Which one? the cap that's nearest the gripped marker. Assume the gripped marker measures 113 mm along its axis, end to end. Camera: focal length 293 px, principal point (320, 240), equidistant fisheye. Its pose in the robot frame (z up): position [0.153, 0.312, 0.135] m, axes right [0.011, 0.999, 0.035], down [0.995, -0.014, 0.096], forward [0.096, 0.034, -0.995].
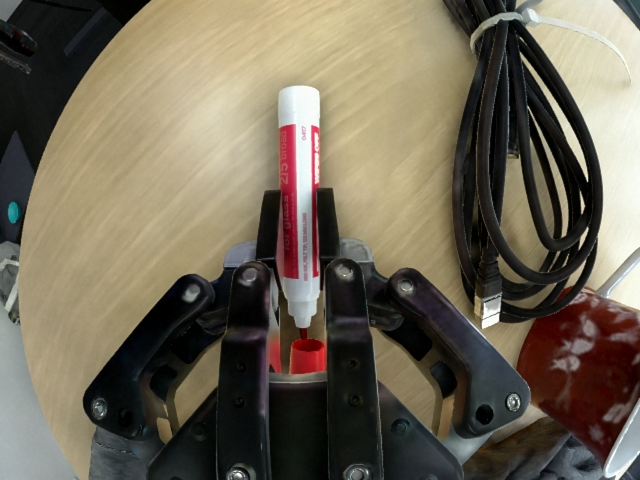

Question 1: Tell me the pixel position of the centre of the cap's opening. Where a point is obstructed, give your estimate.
(307, 345)

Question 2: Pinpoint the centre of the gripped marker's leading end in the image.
(303, 338)

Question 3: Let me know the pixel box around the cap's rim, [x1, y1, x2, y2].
[293, 339, 322, 351]

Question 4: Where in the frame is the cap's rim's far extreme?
(307, 339)

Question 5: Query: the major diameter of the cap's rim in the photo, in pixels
30 px

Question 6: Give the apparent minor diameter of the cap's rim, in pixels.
13 px

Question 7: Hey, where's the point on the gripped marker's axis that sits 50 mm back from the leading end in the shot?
(300, 232)

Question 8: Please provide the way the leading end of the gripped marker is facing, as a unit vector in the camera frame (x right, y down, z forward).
[0.02, 0.99, 0.12]

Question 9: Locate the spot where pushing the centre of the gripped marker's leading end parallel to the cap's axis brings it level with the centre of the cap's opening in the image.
(303, 343)

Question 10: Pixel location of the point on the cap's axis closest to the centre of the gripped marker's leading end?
(307, 340)

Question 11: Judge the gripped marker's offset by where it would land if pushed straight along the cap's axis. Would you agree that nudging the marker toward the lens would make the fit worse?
No

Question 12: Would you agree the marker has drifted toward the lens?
No

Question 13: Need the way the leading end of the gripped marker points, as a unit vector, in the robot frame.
[1.00, 0.00, -0.02]

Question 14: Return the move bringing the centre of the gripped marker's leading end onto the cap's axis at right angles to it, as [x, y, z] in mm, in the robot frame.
[0.0, 1.9, 2.0]

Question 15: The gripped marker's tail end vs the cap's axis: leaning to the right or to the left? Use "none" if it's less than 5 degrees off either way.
none

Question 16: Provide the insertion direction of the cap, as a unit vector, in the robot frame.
[1.00, -0.01, 0.00]

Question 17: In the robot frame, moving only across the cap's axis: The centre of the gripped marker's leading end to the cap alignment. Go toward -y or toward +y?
+y

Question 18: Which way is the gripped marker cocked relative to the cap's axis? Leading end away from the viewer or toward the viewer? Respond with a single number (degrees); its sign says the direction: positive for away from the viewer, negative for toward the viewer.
1
